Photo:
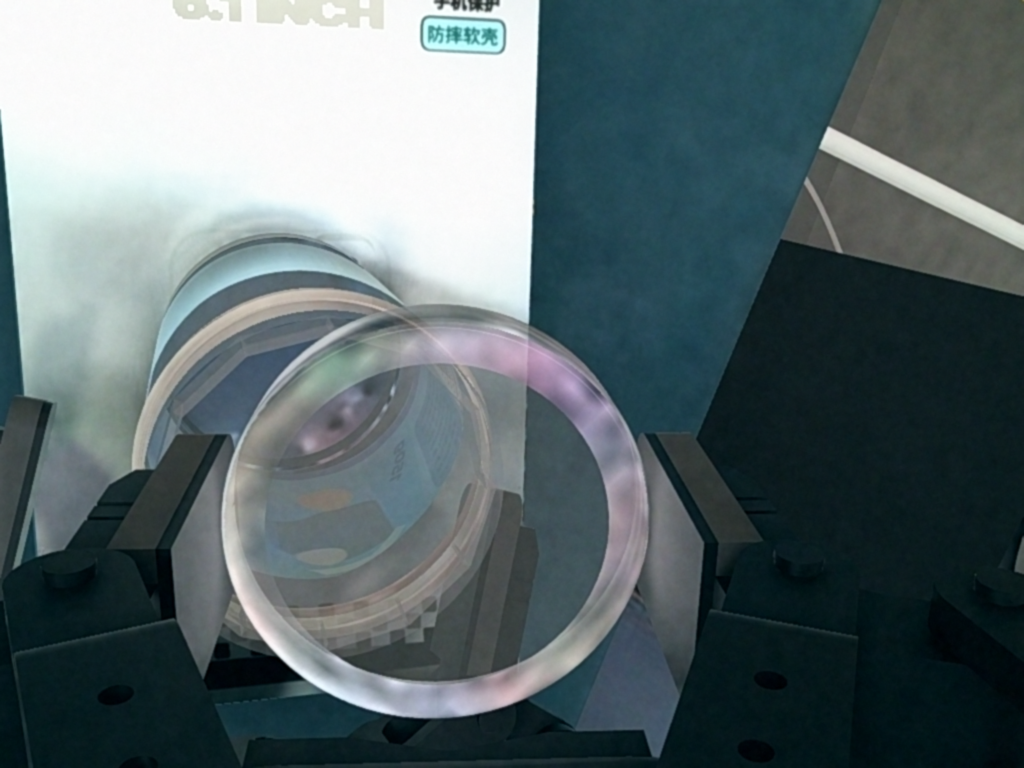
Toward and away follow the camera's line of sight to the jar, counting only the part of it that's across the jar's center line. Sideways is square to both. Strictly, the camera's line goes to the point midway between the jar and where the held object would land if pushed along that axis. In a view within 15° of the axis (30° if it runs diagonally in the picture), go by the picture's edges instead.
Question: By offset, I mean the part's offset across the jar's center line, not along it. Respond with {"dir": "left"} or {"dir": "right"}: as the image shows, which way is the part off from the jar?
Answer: {"dir": "right"}
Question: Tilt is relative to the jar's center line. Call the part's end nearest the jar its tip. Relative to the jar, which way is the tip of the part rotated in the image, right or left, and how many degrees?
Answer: Right, 10 degrees
